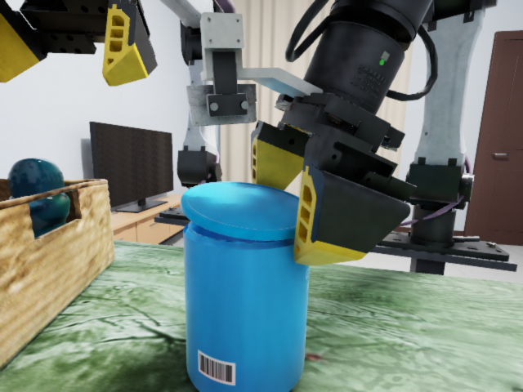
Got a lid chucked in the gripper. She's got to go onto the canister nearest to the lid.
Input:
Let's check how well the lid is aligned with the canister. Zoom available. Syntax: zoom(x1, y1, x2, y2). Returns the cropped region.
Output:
zoom(120, 100, 370, 350)
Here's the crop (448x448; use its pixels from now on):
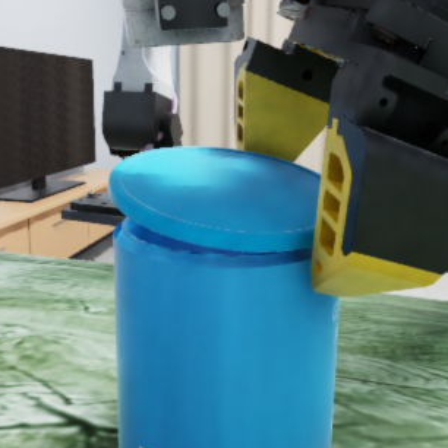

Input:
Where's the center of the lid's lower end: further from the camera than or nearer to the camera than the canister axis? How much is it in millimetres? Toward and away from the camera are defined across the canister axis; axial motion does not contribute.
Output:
Can't tell exactly from this view: somewhere between 4 mm nearer and 6 mm further. I'd look again from closer, or from another side.

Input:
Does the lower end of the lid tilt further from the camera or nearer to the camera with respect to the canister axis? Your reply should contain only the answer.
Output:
Further

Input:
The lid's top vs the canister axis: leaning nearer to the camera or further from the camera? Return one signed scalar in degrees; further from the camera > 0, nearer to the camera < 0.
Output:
-10

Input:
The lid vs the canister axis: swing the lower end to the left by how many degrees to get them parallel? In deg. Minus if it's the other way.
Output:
-7
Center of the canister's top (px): (229, 220)
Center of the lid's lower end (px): (231, 193)
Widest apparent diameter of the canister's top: 213 px
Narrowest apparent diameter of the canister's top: 58 px
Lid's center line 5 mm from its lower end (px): (232, 182)
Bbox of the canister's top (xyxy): [121, 197, 334, 255]
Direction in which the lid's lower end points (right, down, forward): [-0.14, 0.94, 0.32]
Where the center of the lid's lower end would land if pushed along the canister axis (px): (230, 219)
